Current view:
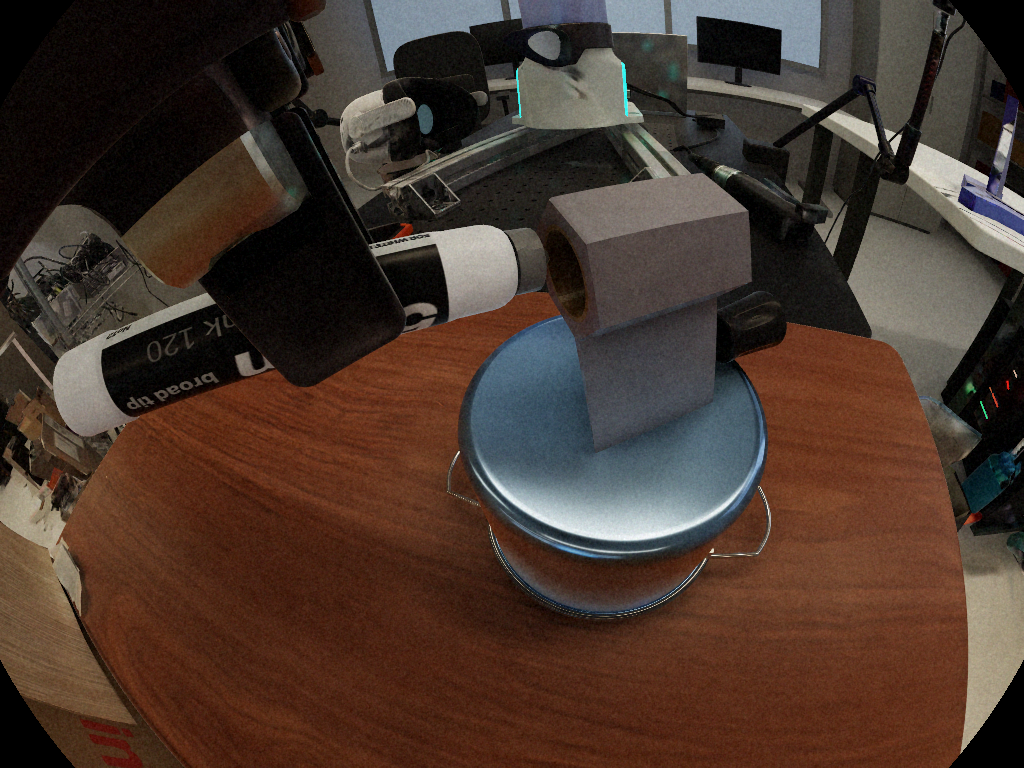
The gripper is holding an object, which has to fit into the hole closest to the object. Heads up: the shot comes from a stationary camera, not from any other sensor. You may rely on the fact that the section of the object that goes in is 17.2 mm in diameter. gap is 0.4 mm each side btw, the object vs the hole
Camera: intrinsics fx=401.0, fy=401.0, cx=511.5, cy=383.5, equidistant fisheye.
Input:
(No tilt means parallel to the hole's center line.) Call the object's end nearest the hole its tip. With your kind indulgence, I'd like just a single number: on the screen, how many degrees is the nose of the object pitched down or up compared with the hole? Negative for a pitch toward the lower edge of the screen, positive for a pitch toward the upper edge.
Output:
-5°
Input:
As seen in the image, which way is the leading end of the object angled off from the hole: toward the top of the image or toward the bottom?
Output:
bottom
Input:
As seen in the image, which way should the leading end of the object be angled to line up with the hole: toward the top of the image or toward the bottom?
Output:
top
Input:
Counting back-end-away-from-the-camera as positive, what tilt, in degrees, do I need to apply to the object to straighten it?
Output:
10 degrees
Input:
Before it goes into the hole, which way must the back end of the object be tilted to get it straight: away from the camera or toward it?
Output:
The back end must be tilted 10° away from the camera.
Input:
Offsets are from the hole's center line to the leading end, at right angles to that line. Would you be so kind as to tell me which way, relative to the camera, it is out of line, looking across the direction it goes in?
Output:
Away from the camera
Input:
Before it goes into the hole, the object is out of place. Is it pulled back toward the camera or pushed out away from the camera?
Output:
Pushed out
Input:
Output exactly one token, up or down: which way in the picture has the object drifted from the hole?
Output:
up
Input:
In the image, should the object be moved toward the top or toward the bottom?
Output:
Bottom
